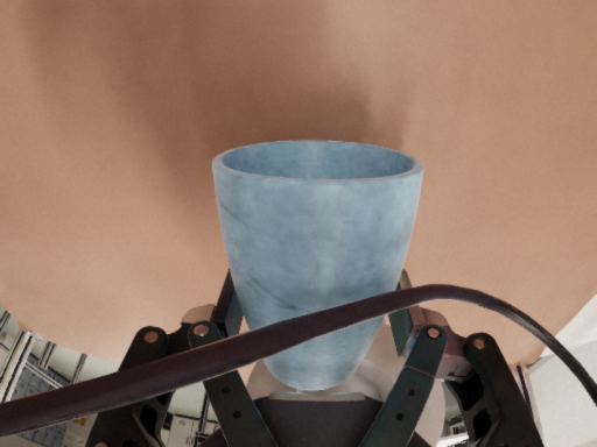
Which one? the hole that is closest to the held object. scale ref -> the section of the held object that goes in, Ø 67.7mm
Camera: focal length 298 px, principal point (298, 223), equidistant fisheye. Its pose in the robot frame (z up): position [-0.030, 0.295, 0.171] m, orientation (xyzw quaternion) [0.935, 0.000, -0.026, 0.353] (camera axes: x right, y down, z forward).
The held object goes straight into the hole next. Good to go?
Not yet. Tilt the held object's back end 4° right and 17° towards the camera, pivoting on its leading end. Move the held object 28.2 mm right and 9.8 mm towards the camera. Then slide it straight in.
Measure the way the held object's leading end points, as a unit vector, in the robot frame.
[0.00, -0.95, 0.30]
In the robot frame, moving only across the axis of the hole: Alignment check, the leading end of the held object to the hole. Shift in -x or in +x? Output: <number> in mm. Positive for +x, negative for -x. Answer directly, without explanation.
25.3
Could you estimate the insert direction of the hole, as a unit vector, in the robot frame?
[0.00, -1.00, 0.00]
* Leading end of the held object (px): (312, 353)
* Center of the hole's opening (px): (347, 401)
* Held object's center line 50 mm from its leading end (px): (314, 279)
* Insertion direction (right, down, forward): [0.02, 0.75, 0.66]
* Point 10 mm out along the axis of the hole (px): (349, 398)
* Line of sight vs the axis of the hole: 16°
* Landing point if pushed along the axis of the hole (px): (310, 380)
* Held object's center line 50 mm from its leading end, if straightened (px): (314, 304)
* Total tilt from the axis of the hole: 18°
